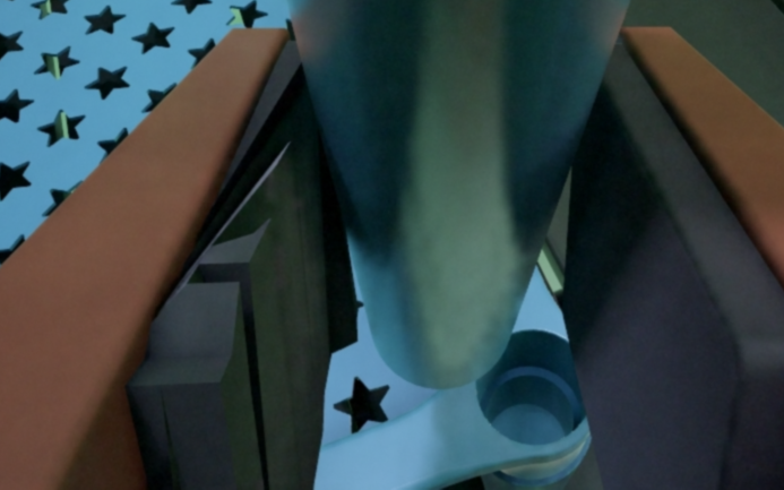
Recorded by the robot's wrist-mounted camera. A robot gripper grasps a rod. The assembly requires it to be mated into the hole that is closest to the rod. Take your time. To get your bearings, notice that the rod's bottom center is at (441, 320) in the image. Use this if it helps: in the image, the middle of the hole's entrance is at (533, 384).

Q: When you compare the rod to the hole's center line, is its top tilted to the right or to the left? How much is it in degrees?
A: Right, 4 deg
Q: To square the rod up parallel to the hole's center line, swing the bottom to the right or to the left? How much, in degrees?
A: Right, 4 deg
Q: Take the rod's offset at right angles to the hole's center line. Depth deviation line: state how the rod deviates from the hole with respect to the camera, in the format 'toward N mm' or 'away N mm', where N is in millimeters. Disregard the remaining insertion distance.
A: toward 6 mm
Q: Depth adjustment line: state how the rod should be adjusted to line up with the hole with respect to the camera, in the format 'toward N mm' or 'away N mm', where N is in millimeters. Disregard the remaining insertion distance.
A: away 6 mm
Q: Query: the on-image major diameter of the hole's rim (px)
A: 118 px
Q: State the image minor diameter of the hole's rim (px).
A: 112 px
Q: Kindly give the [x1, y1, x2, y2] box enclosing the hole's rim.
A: [476, 329, 591, 444]
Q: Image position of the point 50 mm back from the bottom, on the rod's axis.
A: (451, 107)
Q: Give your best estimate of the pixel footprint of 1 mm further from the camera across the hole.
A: 5.9
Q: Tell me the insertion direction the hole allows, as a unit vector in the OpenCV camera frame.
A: [0.00, 0.60, 0.80]
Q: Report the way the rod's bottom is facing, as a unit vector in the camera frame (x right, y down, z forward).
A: [-0.07, 0.51, 0.86]
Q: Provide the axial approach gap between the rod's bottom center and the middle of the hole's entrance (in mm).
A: 39 mm
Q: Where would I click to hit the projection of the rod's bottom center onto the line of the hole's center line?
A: (547, 279)
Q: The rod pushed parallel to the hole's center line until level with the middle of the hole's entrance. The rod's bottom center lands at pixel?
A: (452, 418)
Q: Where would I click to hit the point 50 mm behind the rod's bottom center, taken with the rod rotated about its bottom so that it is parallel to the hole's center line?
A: (411, 51)
